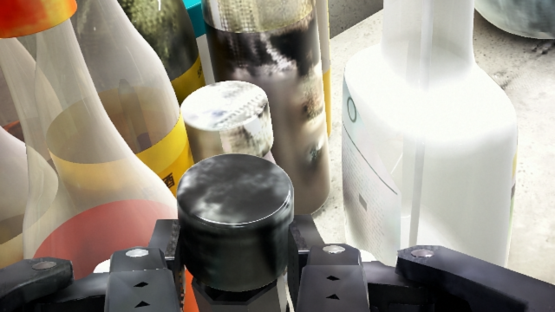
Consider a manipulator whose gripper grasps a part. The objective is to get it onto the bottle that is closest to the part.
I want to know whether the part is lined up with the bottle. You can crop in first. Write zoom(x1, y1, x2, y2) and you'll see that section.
zoom(140, 112, 340, 312)
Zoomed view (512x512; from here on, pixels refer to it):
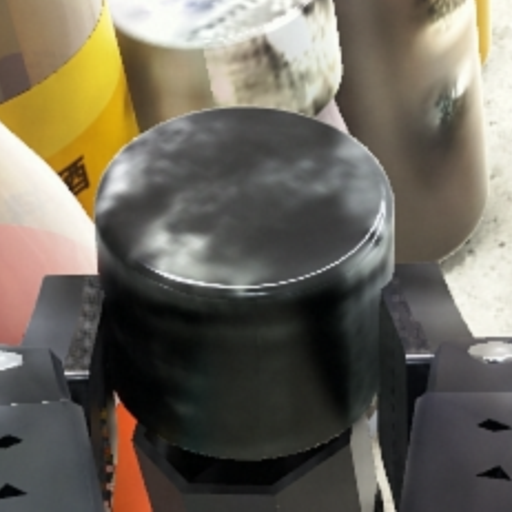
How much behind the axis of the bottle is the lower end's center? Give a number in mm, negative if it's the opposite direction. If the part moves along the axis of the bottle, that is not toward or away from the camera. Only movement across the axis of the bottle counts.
0.4
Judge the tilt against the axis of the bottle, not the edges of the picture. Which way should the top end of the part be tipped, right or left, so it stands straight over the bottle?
It should be tipped left.
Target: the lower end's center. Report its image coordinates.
(248, 351)
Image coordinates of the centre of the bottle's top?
(247, 406)
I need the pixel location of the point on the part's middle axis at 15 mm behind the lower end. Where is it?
(245, 256)
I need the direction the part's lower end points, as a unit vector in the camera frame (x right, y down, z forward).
[-0.01, 0.80, 0.60]
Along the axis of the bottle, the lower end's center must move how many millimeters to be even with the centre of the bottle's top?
8.7 mm
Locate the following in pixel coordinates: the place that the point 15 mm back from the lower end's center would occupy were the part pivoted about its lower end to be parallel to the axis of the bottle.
(228, 258)
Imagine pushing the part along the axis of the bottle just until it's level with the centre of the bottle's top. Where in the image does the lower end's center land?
(259, 401)
